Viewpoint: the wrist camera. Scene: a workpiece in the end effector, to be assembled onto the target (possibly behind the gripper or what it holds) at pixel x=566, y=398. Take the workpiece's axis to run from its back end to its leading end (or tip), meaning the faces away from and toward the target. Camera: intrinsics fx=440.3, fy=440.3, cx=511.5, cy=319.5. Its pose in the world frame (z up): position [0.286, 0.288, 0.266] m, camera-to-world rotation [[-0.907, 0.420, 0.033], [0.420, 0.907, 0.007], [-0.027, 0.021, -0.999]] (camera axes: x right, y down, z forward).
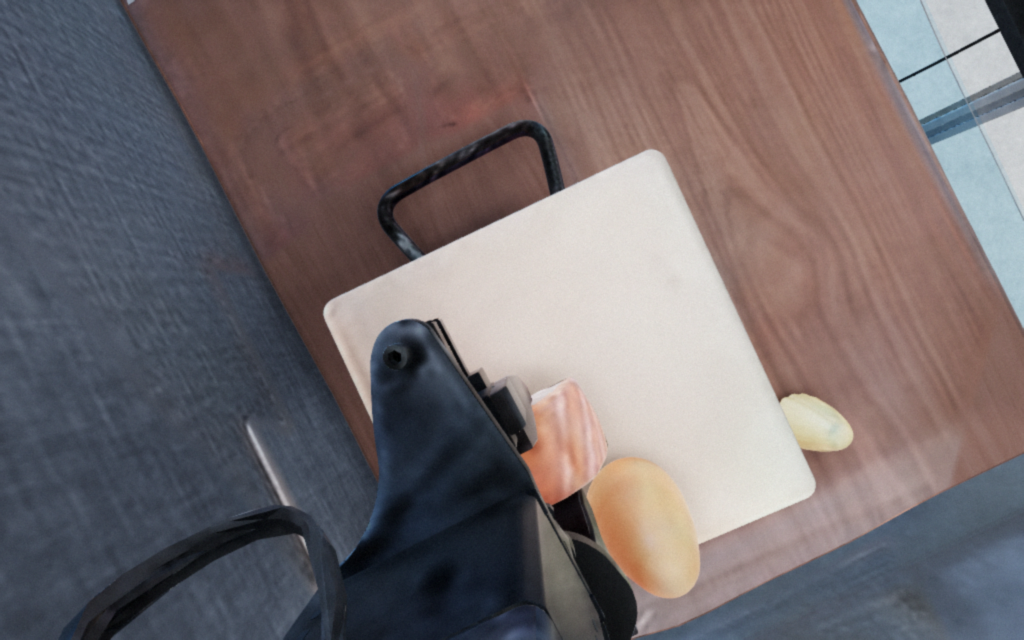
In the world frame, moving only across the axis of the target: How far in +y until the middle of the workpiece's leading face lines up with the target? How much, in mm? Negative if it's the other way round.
-5.4
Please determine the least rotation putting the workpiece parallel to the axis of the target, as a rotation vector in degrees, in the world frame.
[0, -1, 0]
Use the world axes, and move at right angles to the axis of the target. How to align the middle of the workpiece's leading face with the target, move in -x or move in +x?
-x
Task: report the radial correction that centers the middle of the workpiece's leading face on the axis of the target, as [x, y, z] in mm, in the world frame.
[-18.3, -5.4, 0.0]
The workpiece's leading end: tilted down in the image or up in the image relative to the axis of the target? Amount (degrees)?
0°
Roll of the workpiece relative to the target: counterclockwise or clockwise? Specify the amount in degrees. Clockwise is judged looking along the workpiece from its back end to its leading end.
Counterclockwise, 3°
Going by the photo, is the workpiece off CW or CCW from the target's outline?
It's off 3° CCW.
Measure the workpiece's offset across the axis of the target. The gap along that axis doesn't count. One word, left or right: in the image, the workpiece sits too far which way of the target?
left
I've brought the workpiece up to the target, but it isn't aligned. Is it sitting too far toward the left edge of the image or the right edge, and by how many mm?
The left edge, 14.3 mm
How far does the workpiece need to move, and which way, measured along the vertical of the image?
12.5 mm toward the top
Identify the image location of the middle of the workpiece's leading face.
(529, 441)
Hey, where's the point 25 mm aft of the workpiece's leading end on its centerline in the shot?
(529, 467)
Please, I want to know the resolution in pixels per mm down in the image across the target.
2.6
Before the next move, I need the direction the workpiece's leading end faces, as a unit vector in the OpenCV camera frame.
[0.04, -0.02, 1.00]
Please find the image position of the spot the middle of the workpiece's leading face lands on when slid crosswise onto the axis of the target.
(570, 406)
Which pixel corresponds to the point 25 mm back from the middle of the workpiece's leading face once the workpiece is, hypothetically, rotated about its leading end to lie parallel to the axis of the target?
(530, 467)
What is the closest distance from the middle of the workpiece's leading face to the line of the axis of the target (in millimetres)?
19.0 mm
